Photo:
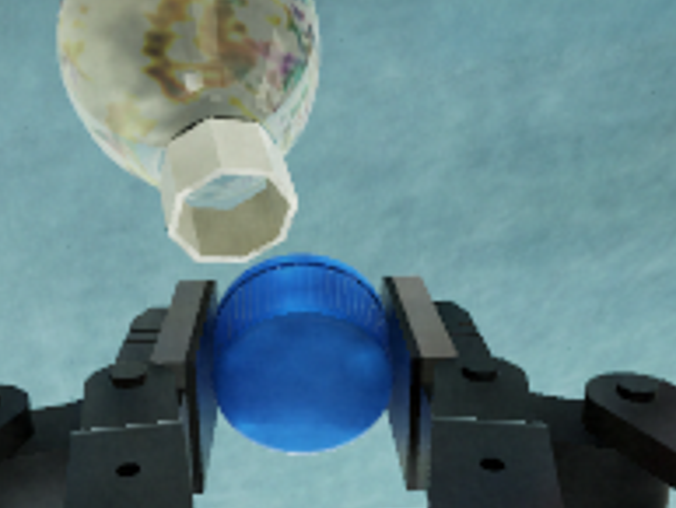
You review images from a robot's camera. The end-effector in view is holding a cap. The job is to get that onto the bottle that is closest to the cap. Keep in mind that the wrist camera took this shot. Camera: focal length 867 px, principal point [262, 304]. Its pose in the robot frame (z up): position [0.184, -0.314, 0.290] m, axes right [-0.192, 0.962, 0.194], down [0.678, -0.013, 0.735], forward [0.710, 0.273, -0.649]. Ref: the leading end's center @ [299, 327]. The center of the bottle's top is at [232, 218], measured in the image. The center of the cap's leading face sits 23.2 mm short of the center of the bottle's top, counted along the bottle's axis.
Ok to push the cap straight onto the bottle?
No. Swing the cap's back end 7.7° to the right and 18.8° further from the camera, pivoting on its leading end. Move the cap 0.006 m to the left and 0.008 m nearer to the camera. Then push it straight on.

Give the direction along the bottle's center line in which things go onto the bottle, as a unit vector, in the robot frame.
[0.00, 0.00, -1.00]

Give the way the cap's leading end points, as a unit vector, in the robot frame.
[0.25, 0.24, -0.94]

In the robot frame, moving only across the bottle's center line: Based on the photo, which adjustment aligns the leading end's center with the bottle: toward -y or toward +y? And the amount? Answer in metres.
0.009 m -y

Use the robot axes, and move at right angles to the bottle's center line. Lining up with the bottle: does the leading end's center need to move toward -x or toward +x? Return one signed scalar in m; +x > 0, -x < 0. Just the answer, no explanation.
-0.005

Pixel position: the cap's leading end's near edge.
[284, 253]

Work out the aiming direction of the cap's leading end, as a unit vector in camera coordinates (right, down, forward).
[0.01, -0.53, 0.85]

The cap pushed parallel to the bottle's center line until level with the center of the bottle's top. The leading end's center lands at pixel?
[273, 238]

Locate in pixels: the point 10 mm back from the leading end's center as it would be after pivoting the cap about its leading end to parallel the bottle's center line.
[312, 371]
